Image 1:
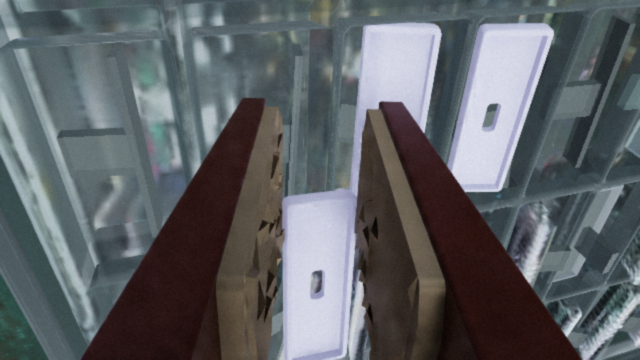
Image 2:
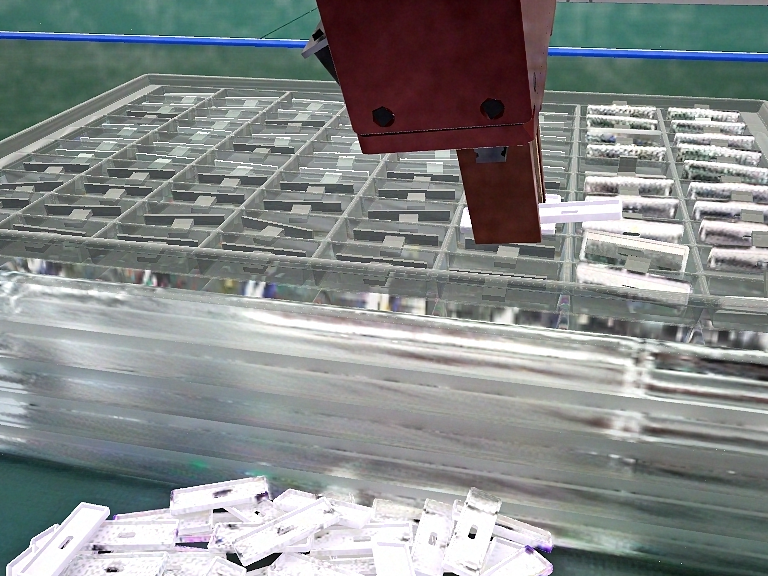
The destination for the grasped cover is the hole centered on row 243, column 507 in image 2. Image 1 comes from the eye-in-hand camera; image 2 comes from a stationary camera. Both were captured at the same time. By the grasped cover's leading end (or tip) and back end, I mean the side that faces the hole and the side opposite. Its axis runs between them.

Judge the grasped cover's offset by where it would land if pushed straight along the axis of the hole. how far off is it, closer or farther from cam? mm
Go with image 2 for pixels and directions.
farther, 5 mm
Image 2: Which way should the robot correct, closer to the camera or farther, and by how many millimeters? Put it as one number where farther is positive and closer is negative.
-5 mm
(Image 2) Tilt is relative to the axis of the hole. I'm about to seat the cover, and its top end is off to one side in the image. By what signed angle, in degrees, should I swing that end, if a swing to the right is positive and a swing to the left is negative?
9°
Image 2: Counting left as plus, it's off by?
-21 mm
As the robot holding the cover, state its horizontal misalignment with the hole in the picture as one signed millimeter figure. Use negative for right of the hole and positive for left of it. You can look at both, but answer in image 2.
-21 mm
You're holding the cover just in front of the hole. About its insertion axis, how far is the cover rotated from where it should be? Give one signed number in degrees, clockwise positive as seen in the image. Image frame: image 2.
+3°
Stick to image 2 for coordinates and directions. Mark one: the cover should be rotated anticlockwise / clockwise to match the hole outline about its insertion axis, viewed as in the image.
anticlockwise
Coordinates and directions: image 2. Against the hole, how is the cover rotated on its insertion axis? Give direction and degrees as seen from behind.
Clockwise 3°
